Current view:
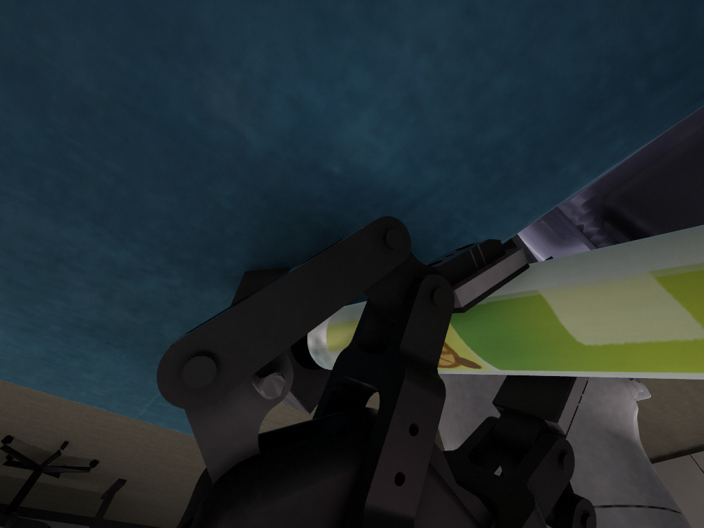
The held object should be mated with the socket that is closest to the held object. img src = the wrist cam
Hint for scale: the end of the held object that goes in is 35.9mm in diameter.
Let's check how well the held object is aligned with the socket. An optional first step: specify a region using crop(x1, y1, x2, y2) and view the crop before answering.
crop(250, 180, 520, 450)
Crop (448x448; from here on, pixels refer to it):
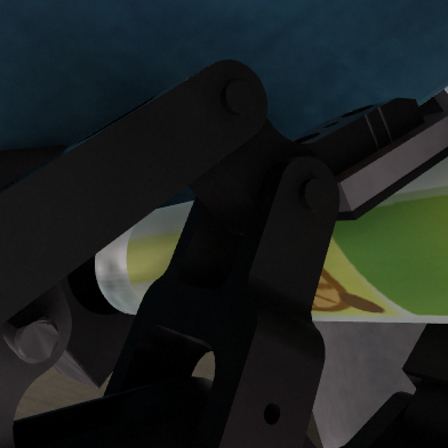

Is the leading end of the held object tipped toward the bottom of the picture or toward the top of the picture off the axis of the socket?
Down

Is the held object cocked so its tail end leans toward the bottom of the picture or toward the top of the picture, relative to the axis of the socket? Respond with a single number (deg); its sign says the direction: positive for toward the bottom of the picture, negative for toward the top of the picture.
-3

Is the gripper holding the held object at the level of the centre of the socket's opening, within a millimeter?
No
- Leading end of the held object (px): (132, 264)
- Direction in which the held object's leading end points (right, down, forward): [-0.64, 0.24, 0.73]
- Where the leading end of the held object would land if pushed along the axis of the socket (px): (117, 264)
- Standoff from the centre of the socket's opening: 11.2 mm

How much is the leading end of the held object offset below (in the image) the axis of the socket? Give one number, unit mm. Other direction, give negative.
-0.4
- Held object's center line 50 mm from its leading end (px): (228, 254)
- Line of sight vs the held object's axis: 36 deg

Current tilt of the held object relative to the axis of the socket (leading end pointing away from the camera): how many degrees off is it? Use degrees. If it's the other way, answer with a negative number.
-3

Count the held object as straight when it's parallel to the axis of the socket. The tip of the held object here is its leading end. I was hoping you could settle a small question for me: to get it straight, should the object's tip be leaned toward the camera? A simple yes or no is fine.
No
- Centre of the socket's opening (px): (109, 265)

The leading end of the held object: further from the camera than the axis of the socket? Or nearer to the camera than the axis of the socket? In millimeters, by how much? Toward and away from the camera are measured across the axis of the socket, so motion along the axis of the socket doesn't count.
Further, 3.5 mm
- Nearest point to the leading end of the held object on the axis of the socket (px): (124, 265)
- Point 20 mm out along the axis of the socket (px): (137, 265)
